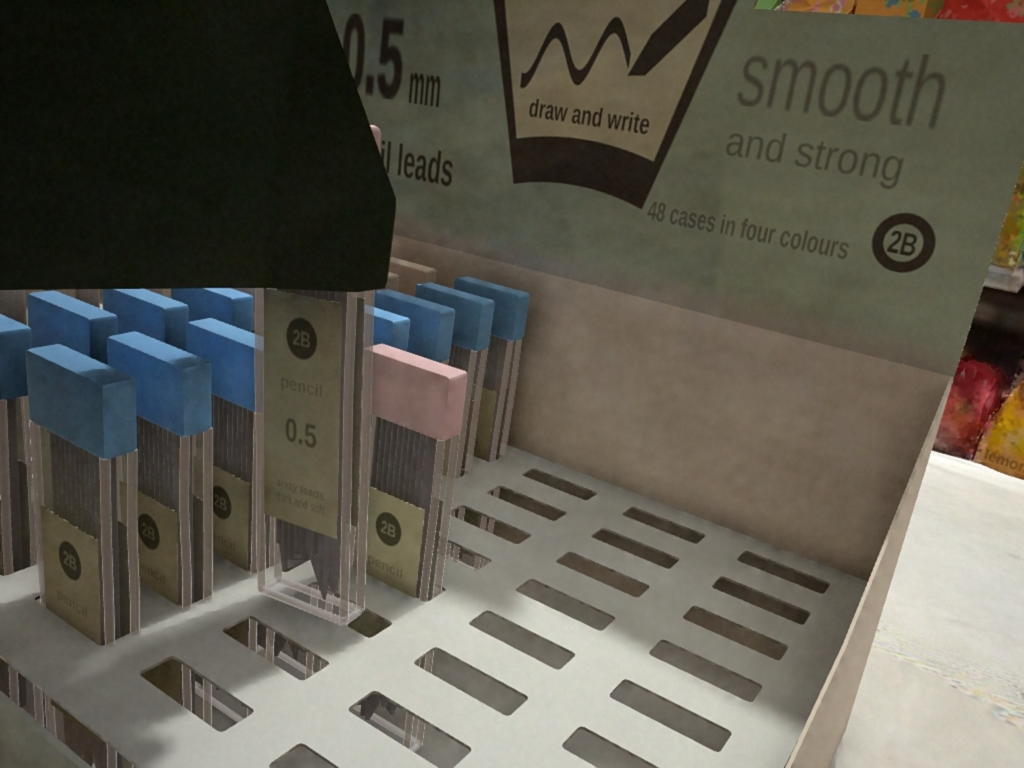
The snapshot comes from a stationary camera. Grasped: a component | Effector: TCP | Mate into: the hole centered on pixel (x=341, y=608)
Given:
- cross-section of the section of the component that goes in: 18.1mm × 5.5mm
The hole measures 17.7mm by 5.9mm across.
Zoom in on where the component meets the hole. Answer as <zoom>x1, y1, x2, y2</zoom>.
<zoom>90, 158, 700, 768</zoom>
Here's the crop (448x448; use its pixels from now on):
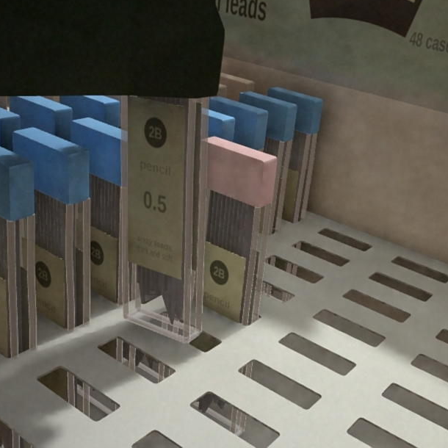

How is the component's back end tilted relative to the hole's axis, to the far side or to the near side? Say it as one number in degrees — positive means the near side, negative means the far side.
-3

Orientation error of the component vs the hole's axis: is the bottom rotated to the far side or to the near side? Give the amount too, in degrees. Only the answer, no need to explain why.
Near side, 3°

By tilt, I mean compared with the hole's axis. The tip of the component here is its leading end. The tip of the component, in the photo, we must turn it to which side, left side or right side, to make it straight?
left

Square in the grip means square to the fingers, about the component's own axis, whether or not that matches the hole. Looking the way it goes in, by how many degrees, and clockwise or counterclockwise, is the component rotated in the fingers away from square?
It's rotated 3° counterclockwise away from square.

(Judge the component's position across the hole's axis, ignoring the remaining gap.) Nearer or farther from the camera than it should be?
nearer

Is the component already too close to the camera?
Yes

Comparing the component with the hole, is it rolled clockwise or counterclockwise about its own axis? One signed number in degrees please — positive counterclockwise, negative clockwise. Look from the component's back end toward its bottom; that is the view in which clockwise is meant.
5

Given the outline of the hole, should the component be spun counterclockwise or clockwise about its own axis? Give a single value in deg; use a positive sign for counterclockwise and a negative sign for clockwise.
-5
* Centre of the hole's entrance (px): (184, 330)
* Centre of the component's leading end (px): (161, 326)
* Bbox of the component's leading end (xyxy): [121, 309, 202, 345]
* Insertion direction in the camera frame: [-0.13, 0.94, 0.32]
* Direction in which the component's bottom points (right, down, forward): [-0.08, 0.96, 0.28]
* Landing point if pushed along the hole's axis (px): (161, 335)
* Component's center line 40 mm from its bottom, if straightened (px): (173, 151)
